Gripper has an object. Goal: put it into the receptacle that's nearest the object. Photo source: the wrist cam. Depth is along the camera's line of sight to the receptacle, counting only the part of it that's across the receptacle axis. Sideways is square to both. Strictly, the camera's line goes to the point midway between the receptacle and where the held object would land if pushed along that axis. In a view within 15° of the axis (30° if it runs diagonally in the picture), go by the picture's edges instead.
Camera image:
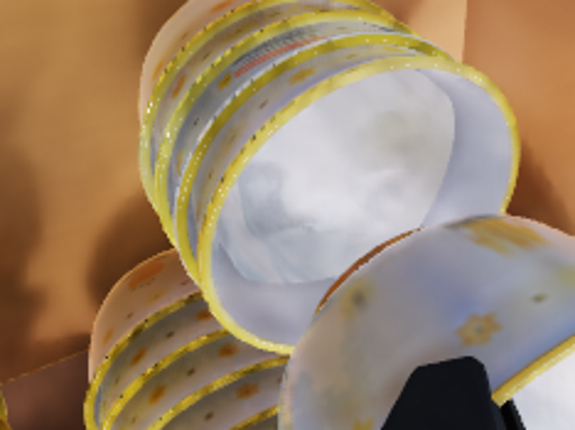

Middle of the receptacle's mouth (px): x=378, y=223
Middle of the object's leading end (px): x=395, y=304
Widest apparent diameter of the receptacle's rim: 341 px
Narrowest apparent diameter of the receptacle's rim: 225 px
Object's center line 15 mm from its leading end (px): x=423, y=339
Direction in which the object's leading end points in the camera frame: [-0.57, -0.61, 0.55]
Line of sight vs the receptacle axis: 49.6°
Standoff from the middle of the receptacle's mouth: 34.1 mm
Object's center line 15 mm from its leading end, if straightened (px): x=421, y=338

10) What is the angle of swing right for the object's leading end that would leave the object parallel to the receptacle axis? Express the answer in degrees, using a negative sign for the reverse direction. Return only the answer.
0.7

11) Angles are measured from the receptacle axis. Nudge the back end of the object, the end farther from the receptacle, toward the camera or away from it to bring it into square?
Toward the camera

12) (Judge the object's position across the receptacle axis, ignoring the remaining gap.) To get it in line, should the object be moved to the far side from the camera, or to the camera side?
To the far side from the camera, 5.9 mm.

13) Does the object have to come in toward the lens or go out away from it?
out
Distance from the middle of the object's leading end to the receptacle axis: 13.0 mm
